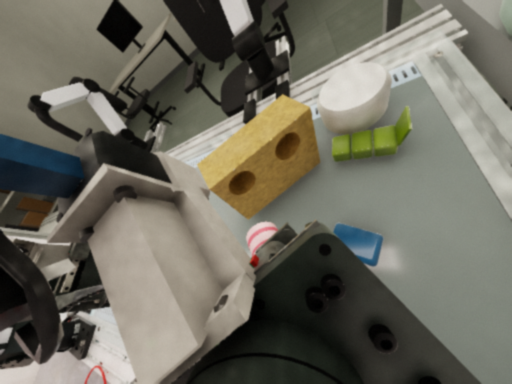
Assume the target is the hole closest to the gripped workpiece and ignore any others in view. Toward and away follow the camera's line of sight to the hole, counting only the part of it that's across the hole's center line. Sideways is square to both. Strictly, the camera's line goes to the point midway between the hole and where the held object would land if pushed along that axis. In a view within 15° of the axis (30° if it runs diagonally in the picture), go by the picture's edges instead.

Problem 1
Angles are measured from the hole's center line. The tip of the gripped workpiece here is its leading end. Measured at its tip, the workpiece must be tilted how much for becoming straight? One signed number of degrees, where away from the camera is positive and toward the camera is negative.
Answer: -14°

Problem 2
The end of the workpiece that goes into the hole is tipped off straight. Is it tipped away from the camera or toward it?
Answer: away

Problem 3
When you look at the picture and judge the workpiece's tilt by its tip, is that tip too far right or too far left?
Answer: The tip is too far right.

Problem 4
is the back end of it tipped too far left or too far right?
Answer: left

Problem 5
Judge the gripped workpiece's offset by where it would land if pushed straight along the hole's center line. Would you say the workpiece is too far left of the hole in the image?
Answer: Yes

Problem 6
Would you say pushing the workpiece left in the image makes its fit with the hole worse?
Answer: Yes
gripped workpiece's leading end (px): [261, 232]
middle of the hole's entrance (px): [242, 183]
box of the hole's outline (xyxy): [228, 170, 255, 194]
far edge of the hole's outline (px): [247, 191]
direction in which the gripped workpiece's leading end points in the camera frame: [-0.31, -0.52, 0.79]
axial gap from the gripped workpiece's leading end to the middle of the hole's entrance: 75 mm
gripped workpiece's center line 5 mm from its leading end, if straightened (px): [263, 236]
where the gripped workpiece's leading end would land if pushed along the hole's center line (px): [231, 187]
